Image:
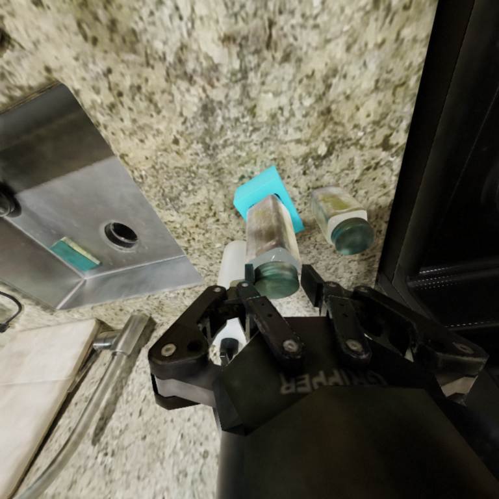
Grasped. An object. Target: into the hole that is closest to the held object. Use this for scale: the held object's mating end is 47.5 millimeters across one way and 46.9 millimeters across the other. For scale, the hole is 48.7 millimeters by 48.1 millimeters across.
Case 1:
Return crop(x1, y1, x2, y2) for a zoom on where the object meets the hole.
crop(180, 160, 330, 310)
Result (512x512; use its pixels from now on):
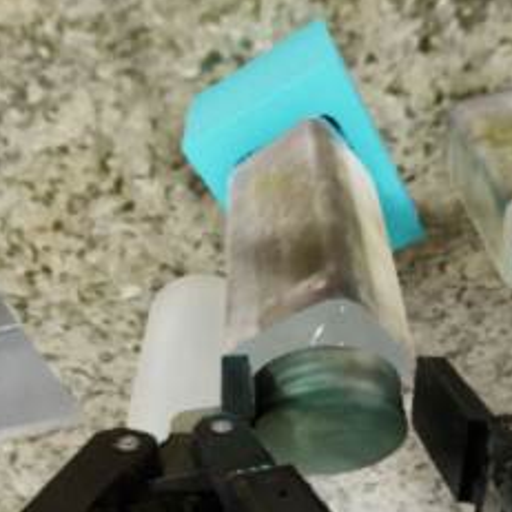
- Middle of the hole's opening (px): [303, 184]
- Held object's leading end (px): [301, 178]
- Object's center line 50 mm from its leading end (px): [313, 265]
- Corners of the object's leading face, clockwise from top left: [220, 172], [316, 104], [379, 183], [288, 238]
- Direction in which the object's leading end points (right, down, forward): [-0.01, -0.74, 0.67]
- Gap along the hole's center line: 5.8 mm
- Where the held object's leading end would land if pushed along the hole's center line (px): [300, 171]
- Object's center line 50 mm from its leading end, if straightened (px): [310, 248]
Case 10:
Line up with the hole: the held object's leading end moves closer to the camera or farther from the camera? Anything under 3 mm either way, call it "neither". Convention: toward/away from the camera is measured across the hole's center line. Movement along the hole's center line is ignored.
Farther
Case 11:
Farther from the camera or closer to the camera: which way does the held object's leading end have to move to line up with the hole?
Farther
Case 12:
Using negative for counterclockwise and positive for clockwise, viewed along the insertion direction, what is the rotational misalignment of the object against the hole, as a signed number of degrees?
-7°
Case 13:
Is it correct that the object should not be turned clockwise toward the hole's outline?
No
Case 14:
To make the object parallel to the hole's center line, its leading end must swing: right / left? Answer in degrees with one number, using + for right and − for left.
0
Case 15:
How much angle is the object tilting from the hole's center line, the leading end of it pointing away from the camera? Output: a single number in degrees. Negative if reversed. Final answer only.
-9
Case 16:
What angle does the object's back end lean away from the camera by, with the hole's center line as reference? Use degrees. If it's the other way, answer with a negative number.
+9
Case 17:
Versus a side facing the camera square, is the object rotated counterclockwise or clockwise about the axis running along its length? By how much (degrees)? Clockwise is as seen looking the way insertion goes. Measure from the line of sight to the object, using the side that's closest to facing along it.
Counterclockwise, 28°
